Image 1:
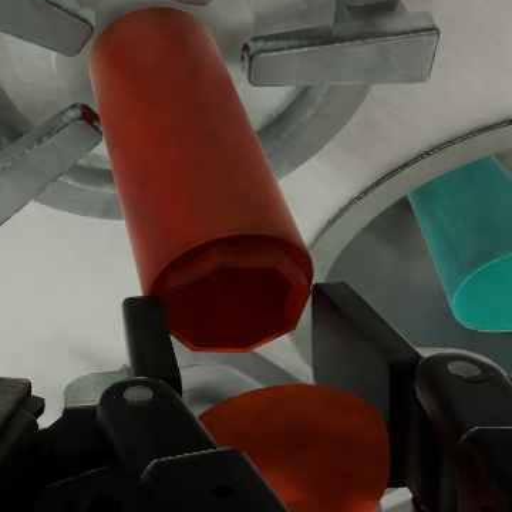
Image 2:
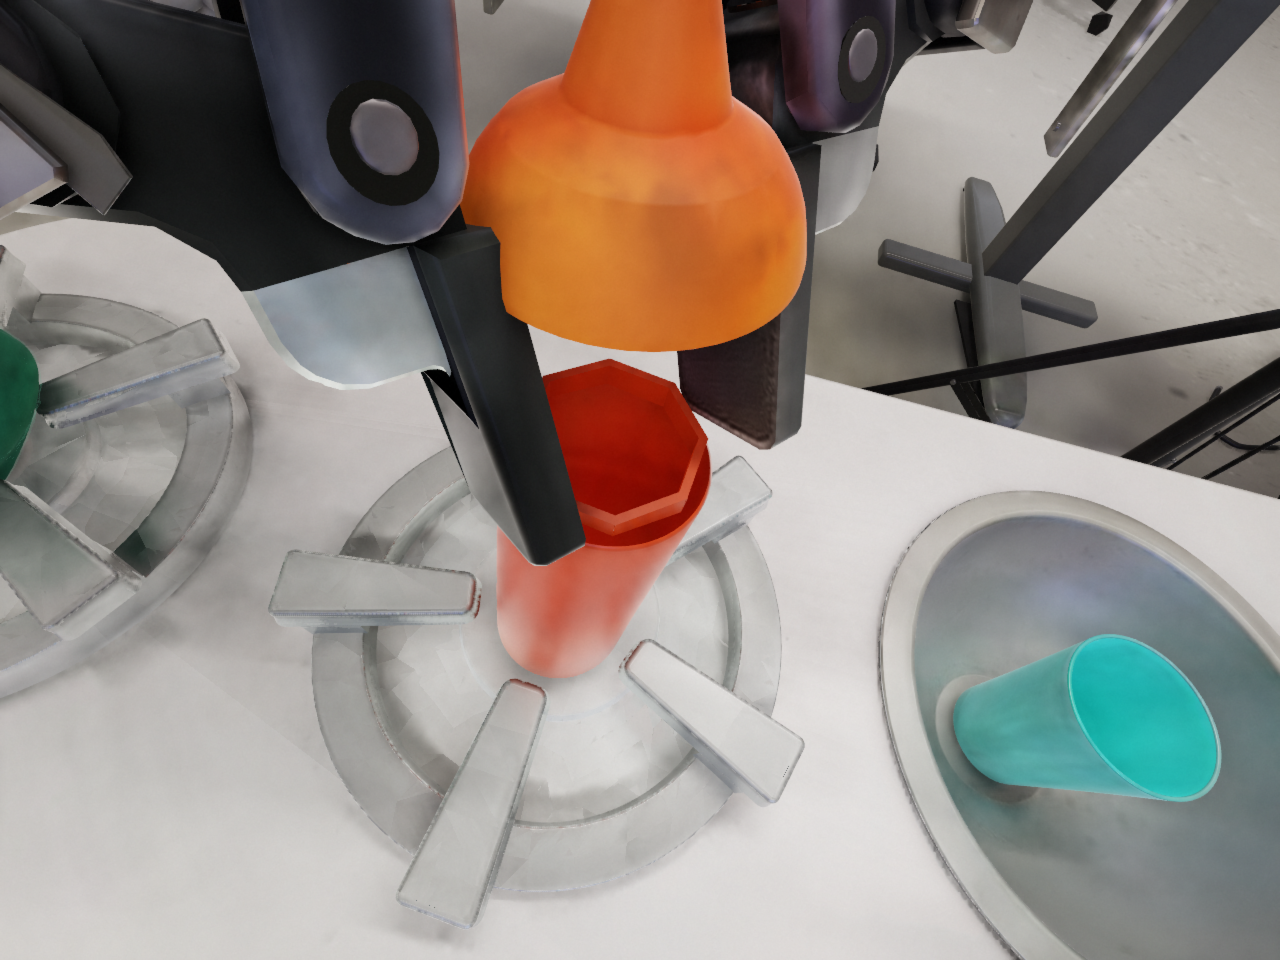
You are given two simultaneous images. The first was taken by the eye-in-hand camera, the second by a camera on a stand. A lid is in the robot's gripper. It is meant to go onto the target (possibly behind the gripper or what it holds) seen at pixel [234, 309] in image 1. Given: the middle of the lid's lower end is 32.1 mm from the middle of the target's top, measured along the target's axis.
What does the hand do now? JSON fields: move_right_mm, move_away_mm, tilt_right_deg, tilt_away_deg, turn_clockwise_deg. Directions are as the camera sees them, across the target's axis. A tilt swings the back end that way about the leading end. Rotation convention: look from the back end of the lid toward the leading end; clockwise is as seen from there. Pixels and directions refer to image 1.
{"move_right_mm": -1.1, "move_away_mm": 2.9, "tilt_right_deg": -1, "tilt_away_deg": 7, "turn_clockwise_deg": 0}
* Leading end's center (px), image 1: (276, 453)
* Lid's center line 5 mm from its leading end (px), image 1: (284, 480)
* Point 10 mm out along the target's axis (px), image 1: (245, 352)
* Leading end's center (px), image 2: (632, 238)
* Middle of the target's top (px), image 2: (612, 434)
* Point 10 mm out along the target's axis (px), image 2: (620, 393)
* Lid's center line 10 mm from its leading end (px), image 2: (640, 134)
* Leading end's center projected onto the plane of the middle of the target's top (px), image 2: (603, 418)
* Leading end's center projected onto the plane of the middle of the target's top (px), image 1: (237, 299)
